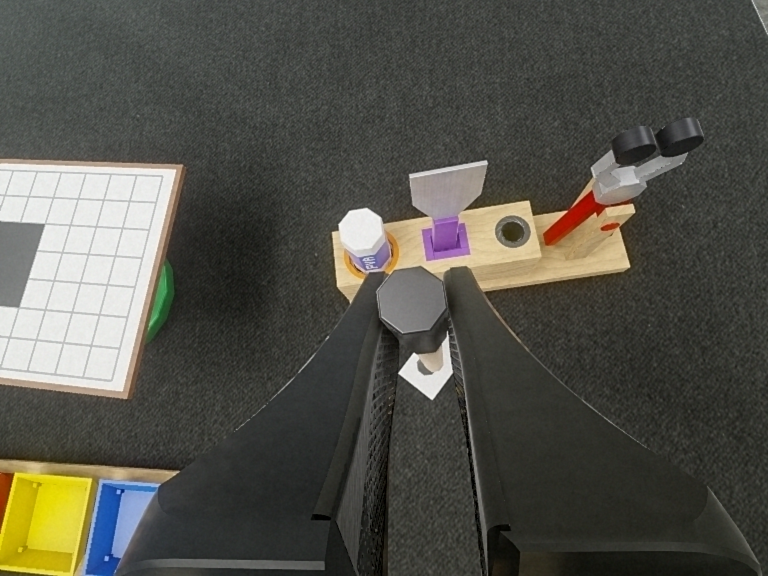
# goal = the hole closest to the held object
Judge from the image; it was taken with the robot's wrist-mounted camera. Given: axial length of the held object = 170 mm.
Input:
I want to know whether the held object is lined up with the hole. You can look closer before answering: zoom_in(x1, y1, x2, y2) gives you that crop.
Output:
zoom_in(370, 300, 470, 400)
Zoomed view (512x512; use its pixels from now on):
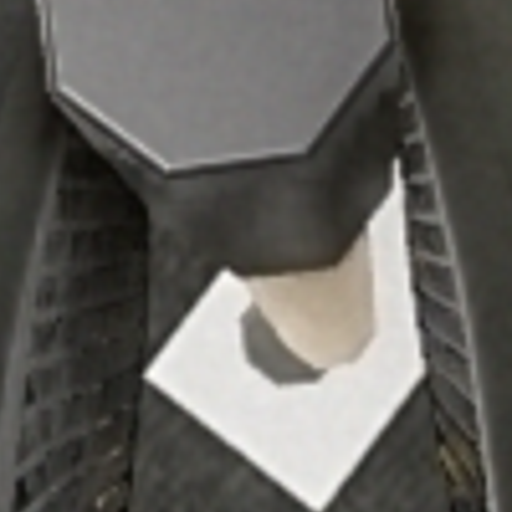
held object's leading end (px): (330, 322)
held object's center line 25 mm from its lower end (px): (323, 304)
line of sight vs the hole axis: 4°
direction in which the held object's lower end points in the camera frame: [0.14, 0.24, 0.96]
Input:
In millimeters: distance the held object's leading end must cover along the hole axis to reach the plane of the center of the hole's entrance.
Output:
Can't tell exactly from nearly end-on: about 10 to 38 mm. A look from the side would help.
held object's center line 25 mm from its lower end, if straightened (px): (329, 303)
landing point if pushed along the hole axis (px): (330, 339)
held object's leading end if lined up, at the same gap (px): (286, 316)
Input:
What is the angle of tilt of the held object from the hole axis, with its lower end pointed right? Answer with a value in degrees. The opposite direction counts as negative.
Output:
1
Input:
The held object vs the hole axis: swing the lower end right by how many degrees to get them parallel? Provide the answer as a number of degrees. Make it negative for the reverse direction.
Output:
-1
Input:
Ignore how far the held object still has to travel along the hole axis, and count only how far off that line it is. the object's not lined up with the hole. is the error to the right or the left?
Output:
to the right
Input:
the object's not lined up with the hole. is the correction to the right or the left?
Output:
to the left
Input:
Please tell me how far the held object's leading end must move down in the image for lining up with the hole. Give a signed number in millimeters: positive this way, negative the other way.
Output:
-0.7
